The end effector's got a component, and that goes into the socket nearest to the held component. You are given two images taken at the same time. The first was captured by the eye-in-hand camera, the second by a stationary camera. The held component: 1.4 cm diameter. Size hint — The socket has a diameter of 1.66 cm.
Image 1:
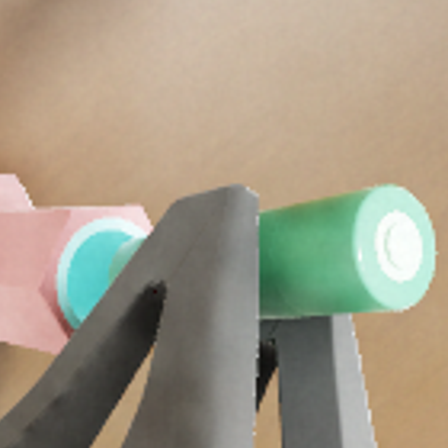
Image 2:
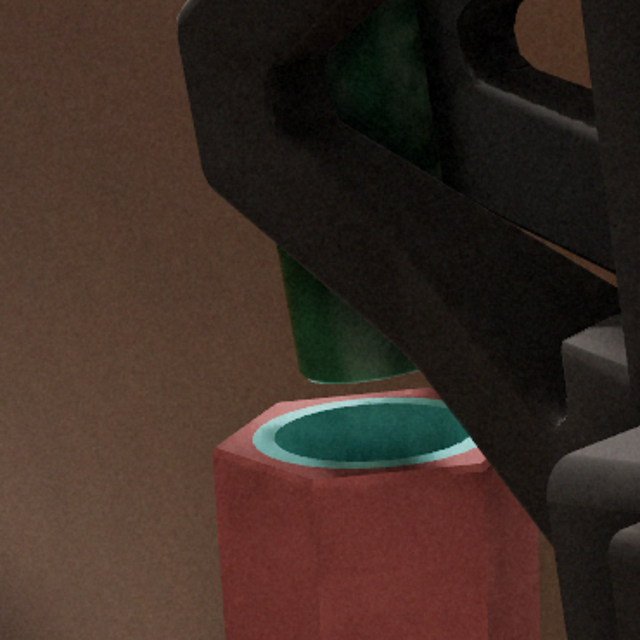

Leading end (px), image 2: (384, 363)
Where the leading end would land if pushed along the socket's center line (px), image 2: (387, 422)

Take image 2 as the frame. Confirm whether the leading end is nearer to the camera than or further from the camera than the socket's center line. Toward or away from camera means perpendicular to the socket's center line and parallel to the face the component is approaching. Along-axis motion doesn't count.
Further

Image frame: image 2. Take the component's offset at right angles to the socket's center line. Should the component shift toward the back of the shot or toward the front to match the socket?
Toward the front
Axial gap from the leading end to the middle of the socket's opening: 5.1 mm

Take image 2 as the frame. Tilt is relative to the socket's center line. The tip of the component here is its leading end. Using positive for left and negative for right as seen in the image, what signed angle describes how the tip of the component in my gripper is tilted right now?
-7°
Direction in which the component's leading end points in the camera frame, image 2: [0.20, 0.92, 0.33]
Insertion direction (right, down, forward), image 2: [0.08, 0.91, 0.40]
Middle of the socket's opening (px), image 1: (111, 281)
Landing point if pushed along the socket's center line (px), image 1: (124, 280)
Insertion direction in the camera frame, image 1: [-0.57, -0.08, 0.82]
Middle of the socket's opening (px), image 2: (374, 431)

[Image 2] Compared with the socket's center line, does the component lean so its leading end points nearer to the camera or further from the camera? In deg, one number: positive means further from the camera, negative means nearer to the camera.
-3

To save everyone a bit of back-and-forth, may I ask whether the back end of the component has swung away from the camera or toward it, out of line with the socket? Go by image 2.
Away
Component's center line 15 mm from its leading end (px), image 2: (354, 182)
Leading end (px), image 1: (142, 282)
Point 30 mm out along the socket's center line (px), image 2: (357, 60)
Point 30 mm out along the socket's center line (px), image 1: (236, 293)

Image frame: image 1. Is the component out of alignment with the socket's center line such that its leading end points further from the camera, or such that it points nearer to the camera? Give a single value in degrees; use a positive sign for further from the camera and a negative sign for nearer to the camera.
1

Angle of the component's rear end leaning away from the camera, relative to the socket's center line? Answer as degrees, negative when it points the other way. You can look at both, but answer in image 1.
-1

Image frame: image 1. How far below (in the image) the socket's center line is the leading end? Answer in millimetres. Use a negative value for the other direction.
-0.3
